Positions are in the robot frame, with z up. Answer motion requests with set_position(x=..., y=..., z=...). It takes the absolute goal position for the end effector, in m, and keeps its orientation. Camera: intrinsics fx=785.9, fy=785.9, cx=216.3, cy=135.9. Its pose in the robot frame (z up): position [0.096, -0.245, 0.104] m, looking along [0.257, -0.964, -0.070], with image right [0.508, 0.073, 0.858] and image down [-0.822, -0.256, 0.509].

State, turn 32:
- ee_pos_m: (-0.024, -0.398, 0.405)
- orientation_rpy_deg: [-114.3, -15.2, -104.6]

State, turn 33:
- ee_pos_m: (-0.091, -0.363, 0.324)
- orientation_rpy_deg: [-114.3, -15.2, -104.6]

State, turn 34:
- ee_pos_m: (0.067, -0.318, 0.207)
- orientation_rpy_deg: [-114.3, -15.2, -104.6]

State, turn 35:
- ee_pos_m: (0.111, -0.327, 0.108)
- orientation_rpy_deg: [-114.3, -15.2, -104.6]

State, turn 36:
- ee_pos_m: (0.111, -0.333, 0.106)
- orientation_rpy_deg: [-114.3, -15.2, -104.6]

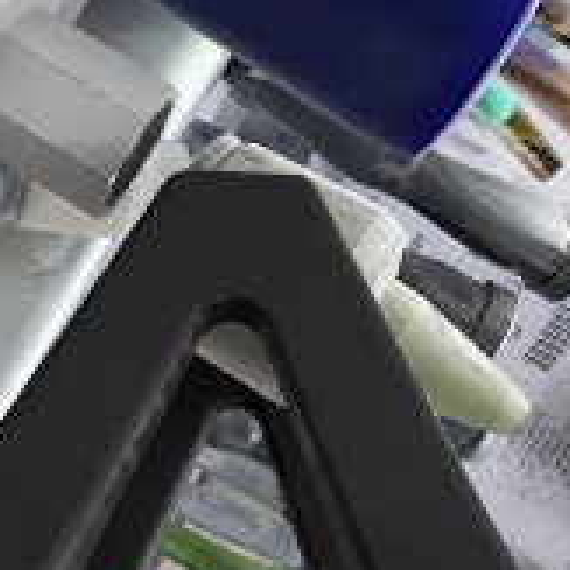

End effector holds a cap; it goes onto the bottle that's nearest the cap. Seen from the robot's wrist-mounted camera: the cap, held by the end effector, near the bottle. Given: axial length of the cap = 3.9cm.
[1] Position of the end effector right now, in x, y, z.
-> (0.111, -0.333, 0.106)
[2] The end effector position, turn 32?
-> (-0.024, -0.398, 0.405)
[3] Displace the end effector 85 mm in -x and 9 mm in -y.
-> set_position(x=0.026, y=-0.342, z=0.106)
